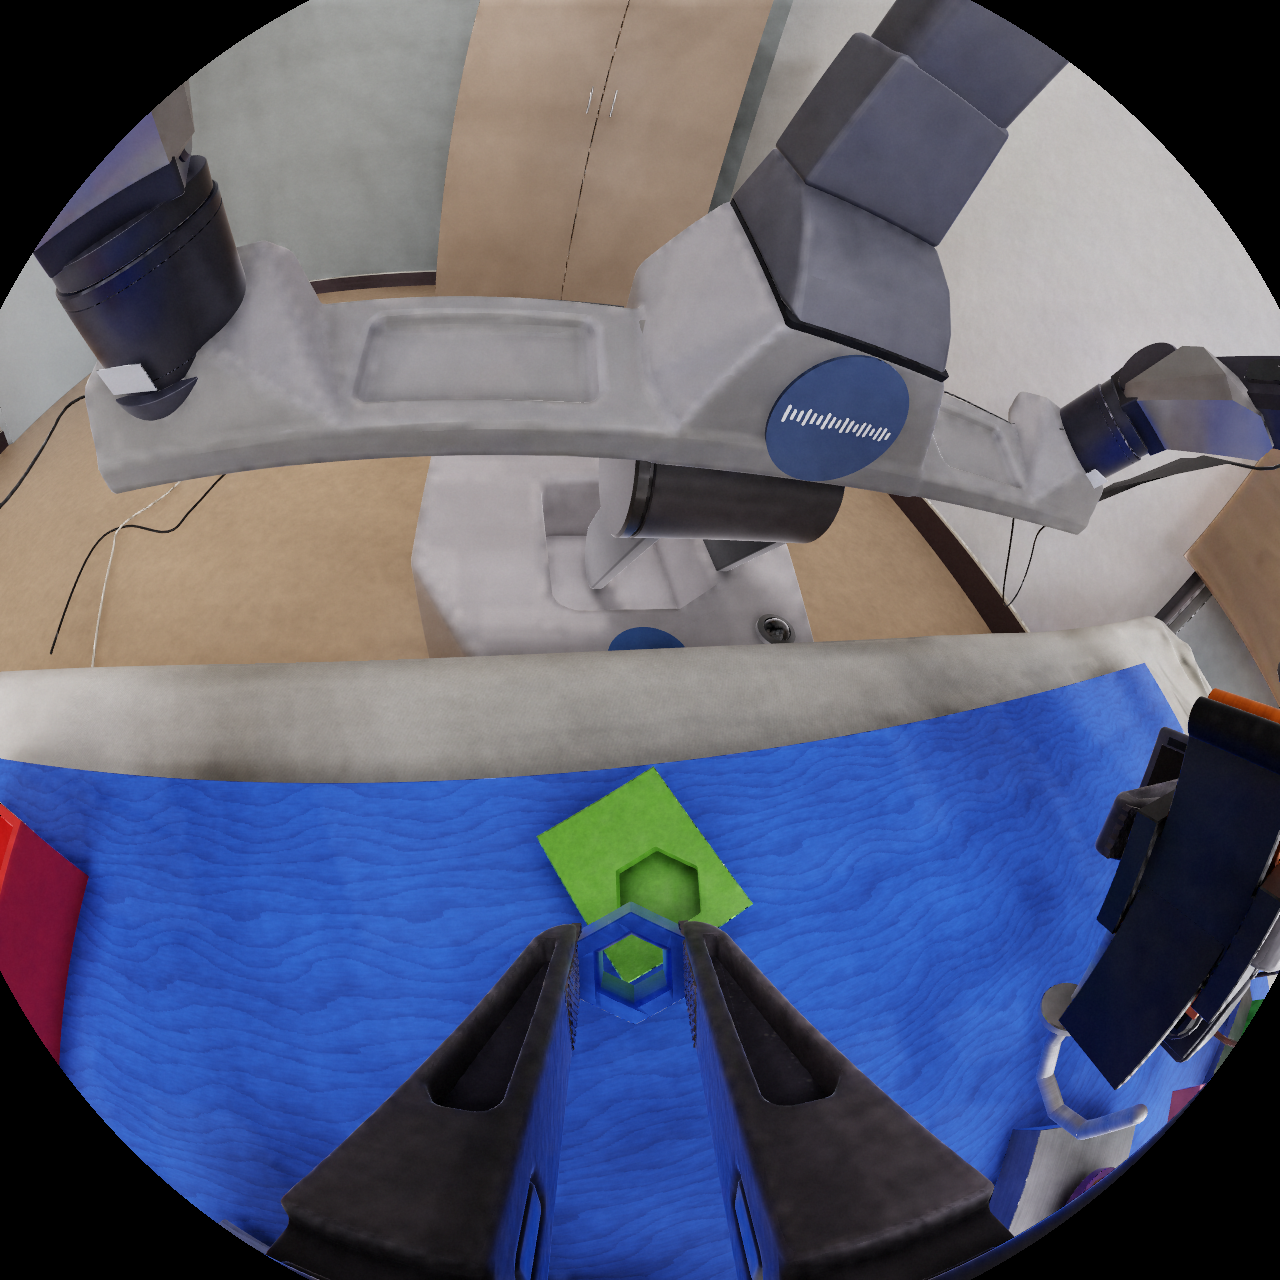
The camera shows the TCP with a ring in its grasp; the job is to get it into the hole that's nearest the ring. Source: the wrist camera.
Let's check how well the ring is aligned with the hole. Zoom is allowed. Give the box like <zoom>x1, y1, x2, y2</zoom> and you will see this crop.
<zoom>420, 770, 720, 1070</zoom>
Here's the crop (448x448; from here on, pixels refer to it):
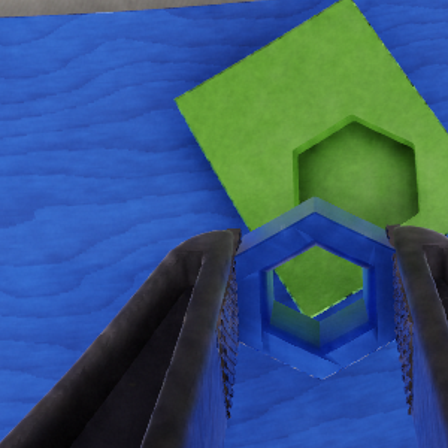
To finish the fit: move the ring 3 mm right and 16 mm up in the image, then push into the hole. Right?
No. Swing the ring's tail end 6° left and 14° up in the image, pivoting on its leading end. Then make that move, and push it straight in.
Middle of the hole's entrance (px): (355,181)
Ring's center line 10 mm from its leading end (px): (318,294)
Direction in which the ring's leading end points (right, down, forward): [-0.02, 0.35, 0.94]
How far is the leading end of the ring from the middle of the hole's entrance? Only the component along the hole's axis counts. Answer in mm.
Can't tell exactly when looking along the axis: probably 22 to 36 mm. A side view would help.
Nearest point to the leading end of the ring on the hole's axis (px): (342,164)
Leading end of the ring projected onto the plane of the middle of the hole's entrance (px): (336,268)
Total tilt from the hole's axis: 15°
